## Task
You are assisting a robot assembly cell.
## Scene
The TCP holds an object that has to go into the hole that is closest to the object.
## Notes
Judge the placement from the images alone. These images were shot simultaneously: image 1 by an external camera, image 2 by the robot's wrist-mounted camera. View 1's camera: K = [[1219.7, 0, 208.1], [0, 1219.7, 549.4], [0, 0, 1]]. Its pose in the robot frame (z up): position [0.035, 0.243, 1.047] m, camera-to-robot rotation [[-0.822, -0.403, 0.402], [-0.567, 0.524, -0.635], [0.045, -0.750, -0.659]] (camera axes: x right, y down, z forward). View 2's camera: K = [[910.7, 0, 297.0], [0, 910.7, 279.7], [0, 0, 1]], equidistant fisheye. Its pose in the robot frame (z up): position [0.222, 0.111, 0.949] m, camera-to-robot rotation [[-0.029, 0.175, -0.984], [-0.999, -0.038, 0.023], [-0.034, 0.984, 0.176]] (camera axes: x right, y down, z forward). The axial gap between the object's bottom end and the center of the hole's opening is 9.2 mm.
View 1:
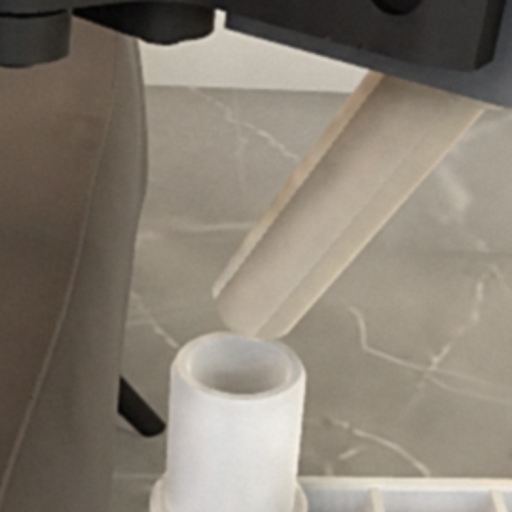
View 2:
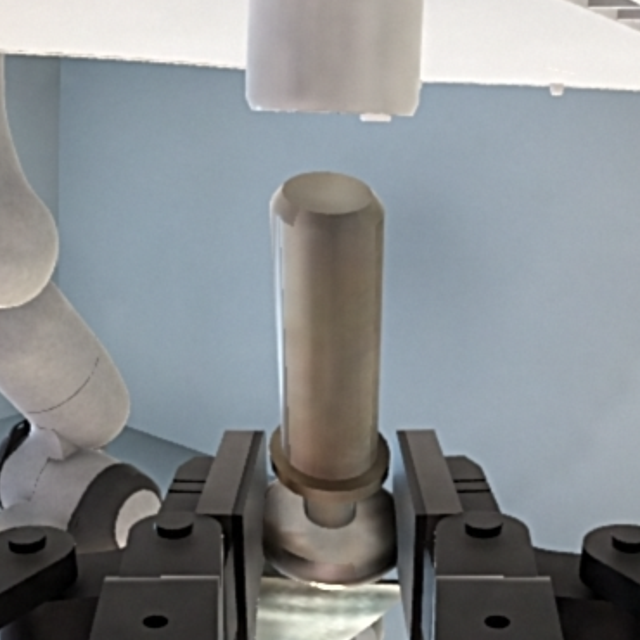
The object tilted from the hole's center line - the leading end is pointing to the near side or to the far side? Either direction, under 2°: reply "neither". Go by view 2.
Near side

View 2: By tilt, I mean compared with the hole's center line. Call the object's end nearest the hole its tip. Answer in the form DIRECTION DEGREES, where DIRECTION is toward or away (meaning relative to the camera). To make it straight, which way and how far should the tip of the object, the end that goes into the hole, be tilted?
away 29.2

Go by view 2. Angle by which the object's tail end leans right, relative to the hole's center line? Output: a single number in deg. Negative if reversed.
0.5
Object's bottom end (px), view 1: [244, 311]
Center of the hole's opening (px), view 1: [239, 364]
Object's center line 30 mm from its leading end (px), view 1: [357, 163]
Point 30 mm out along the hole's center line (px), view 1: [252, 171]
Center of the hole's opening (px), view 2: [331, 112]
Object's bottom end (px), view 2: [327, 190]
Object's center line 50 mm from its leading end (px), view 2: [319, 461]
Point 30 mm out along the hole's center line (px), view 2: [322, 361]
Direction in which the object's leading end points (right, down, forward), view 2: [0.00, -0.77, -0.63]
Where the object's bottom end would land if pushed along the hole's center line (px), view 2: [330, 112]
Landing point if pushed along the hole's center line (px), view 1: [240, 365]
